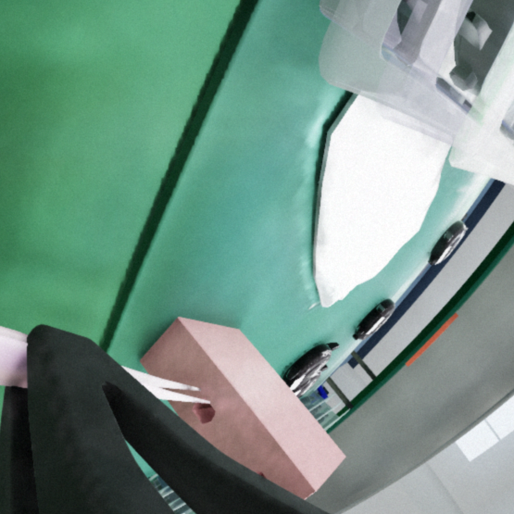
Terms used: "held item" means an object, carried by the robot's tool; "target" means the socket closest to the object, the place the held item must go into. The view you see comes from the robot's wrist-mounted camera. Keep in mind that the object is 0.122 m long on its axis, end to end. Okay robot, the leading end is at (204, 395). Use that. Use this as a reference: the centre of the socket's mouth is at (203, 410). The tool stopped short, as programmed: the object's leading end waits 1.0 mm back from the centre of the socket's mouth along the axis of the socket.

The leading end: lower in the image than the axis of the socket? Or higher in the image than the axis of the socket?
Higher
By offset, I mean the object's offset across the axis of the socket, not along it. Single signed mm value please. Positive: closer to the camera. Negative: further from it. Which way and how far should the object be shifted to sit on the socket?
-1
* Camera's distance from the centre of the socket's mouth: 12.7 cm
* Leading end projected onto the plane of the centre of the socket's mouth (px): (206, 395)
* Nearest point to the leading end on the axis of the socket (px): (202, 411)
